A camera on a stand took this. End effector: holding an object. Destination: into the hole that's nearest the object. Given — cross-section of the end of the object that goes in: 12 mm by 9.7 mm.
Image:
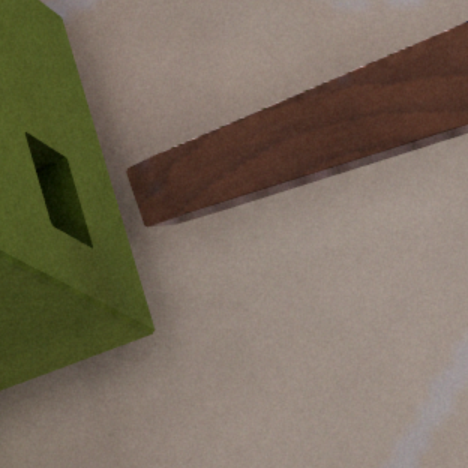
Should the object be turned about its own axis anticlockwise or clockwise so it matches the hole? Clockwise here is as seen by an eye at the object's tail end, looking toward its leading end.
Clockwise

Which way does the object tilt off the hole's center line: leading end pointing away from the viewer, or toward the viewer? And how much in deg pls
6° away

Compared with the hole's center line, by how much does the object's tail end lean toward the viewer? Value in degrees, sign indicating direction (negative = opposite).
6

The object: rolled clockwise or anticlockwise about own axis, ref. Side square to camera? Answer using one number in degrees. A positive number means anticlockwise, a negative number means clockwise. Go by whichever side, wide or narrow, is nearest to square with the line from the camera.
-6

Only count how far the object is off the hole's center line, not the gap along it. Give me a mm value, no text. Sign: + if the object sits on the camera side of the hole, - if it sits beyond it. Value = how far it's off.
4.3

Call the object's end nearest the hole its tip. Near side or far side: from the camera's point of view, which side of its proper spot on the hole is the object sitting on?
Near side
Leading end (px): (149, 197)
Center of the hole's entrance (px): (59, 190)
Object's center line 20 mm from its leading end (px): (317, 135)
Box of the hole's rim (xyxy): [24, 130, 93, 249]
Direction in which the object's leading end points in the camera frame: [-0.92, 0.33, 0.20]
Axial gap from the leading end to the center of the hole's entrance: 10.1 mm
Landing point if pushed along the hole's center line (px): (63, 230)
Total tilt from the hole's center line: 6°
